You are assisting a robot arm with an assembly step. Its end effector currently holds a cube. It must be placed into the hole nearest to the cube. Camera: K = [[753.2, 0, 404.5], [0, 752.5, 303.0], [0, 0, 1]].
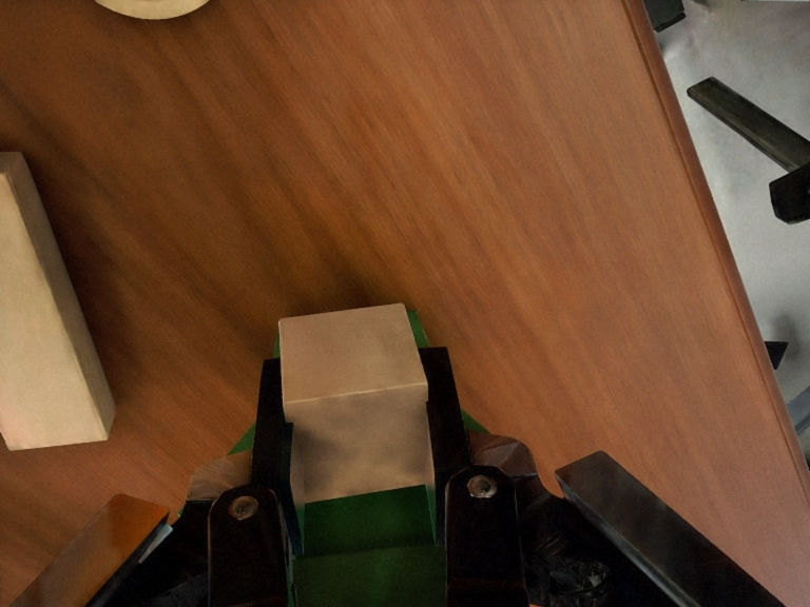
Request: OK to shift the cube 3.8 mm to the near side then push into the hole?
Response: Not yet. Roll the cube 3.8° clockwise, as seen from its back end. Then make that move, and slide it straight in.
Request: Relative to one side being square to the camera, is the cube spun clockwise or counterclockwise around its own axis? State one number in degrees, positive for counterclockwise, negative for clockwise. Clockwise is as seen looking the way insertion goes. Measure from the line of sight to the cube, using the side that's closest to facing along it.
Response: 2.3
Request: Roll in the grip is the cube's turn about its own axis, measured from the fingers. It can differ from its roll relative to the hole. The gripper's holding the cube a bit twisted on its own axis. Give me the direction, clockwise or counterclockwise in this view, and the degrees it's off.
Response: Counterclockwise, 4.8°
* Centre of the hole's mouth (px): [359, 490]
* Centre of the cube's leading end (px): [358, 446]
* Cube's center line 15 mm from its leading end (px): [353, 397]
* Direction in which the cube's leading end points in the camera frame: [0.04, 0.83, 0.56]
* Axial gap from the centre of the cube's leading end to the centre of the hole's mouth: 10.4 mm
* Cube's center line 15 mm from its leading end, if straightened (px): [352, 398]
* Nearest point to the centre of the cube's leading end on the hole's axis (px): [355, 459]
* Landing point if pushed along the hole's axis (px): [362, 477]
